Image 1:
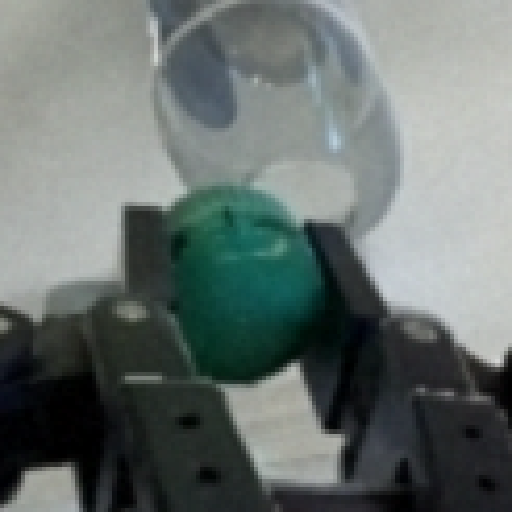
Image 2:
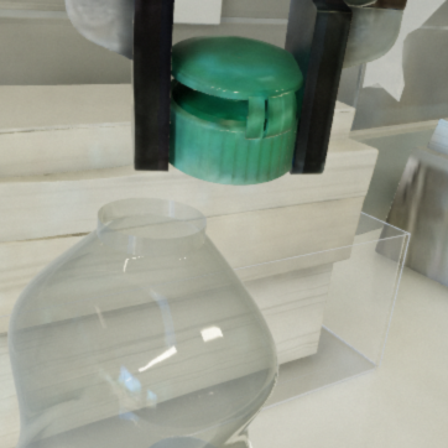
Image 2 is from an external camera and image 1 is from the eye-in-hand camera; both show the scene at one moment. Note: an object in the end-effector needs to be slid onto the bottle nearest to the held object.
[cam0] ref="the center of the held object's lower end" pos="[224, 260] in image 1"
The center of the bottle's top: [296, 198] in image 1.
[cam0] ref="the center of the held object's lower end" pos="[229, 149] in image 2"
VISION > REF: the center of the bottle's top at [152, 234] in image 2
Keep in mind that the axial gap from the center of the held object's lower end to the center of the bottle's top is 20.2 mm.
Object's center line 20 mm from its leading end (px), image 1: [241, 309]
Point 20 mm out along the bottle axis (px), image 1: [309, 257]
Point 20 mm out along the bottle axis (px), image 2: [157, 148]
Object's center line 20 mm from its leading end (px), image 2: [236, 64]
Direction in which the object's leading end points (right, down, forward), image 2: [-0.17, 0.79, 0.58]
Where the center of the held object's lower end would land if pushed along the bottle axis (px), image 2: [220, 232]
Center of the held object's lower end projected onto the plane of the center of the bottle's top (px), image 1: [218, 200]
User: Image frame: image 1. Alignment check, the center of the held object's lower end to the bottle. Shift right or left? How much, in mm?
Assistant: Right, 15.4 mm
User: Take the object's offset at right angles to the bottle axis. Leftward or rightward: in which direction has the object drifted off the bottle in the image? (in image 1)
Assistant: Leftward
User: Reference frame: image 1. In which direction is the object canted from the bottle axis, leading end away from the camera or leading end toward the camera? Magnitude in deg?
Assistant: Away, 11 degrees
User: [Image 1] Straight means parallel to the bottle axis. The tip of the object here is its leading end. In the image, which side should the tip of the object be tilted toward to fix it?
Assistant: Right
